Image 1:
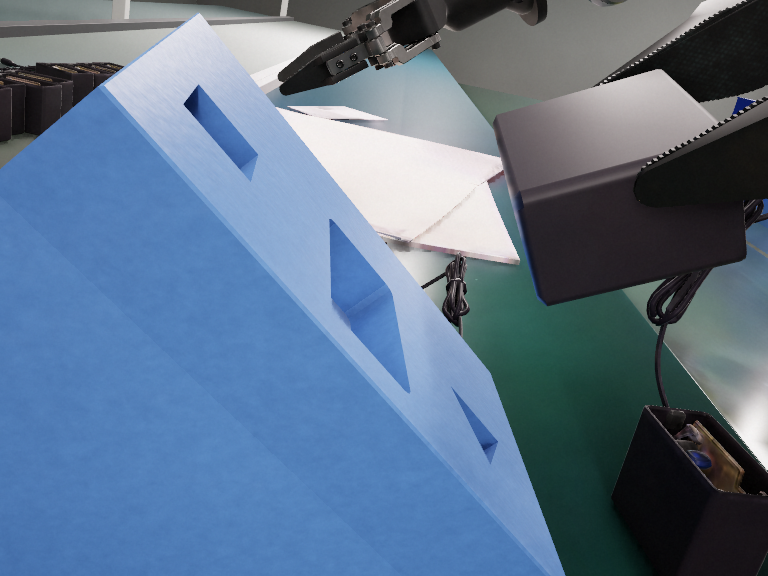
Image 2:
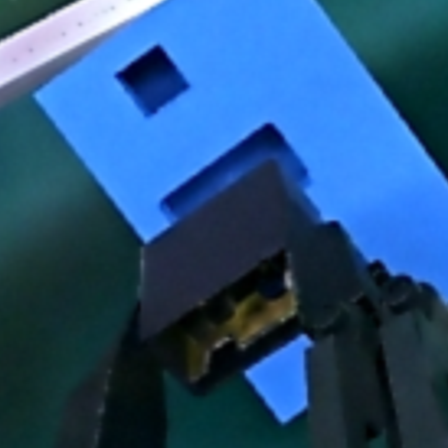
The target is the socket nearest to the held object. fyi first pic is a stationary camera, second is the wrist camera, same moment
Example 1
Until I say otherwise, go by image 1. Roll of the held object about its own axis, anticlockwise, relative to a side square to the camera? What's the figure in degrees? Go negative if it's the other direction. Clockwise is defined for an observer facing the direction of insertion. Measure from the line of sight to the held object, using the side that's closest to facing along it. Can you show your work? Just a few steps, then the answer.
Across its leading end, its midline runs from (499,149) to (525,254)
Square to the camera, that would run from (498,146) to (527,261)
So it's rolled about 26° anticlockwise
Final answer: 26
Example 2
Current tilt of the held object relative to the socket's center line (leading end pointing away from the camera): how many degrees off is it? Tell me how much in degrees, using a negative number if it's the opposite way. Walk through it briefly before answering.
If it were straight, the held object would be seen about 90° from end-on
It's seen about 91° from end-on
Its tail end leans 91 - 90 = 1° further from the camera, so its leading end points nearer to the camera
Final answer: -1
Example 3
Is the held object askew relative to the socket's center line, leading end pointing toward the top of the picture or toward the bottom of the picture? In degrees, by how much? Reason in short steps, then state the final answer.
Leading end at (512,204)
20 mm back along its center line: (604,180)
If it were straight, that would be at (591,150)
The difference has a component of 32.2 px toward the bottom of the picture
At about 4.64 px/mm, that's 32.2 / 4.64 = 6.9 mm
Its tail end leans asin(6.9 / 20) = 20° that way, so its leading end points toward the top of the picture
Final answer: 20° up
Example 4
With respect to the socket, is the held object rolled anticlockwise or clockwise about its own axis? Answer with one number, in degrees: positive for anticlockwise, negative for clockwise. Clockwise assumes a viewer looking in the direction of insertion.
1
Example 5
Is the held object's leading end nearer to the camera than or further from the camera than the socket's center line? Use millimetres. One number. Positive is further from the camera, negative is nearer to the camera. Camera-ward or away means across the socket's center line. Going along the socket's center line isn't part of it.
-2.8
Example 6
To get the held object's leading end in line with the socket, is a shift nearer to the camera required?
no
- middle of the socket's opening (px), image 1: (366,297)
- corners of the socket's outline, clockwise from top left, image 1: (329,215), (391,290), (411,398), (331,308)
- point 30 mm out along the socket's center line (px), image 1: (472,225)
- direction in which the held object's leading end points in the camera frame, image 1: [-0.95, 0.24, 0.18]
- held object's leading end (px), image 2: (230,228)
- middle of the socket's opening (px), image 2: (235,192)
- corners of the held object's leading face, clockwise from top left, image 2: (137,245), (272,152), (321,211), (191,298)
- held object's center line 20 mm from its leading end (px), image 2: (237,270)
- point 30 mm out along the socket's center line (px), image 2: (237,213)
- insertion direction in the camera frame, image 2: [-0.02, -0.04, 1.00]
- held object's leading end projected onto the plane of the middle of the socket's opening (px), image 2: (229,197)
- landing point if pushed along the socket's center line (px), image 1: (367,304)
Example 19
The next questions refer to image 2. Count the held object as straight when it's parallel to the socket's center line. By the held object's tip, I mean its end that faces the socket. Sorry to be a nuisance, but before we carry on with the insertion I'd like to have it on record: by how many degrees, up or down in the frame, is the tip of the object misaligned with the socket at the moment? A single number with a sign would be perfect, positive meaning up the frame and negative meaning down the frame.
+20°
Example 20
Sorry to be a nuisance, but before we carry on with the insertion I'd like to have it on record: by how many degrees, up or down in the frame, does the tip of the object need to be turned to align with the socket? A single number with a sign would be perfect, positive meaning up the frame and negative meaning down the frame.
-20°
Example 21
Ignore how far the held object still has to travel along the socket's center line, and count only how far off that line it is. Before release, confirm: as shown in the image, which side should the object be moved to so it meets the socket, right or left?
Right
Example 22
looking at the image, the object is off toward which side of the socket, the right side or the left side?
the left side
